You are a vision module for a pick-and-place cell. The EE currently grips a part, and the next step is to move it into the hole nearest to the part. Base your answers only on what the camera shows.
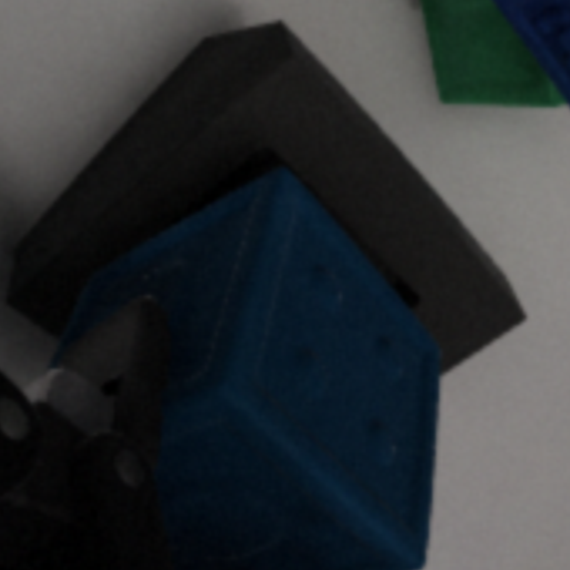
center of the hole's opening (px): (255, 298)
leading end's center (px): (265, 307)
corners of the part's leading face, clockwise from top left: (88, 272), (285, 157), (444, 346), (249, 418)
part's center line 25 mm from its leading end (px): (241, 399)
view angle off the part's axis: 46°
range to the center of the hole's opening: 19.1 cm
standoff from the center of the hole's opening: 12 mm
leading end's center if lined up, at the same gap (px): (260, 334)
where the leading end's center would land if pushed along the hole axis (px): (259, 273)
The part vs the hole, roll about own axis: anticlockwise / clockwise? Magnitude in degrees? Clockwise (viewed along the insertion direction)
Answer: 2° clockwise
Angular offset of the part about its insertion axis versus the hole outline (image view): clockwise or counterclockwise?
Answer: clockwise
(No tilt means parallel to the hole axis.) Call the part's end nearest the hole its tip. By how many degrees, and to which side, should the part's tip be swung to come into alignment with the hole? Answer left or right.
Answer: 16 degrees, left
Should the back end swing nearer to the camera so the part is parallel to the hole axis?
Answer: yes
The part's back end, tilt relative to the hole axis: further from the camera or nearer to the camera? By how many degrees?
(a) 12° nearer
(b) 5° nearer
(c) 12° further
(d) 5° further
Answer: d
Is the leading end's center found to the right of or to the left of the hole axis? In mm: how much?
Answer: 2 mm right
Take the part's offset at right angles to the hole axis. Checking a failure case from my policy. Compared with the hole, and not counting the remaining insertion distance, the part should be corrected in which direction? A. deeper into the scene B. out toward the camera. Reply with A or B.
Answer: A
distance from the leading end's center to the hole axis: 7 mm
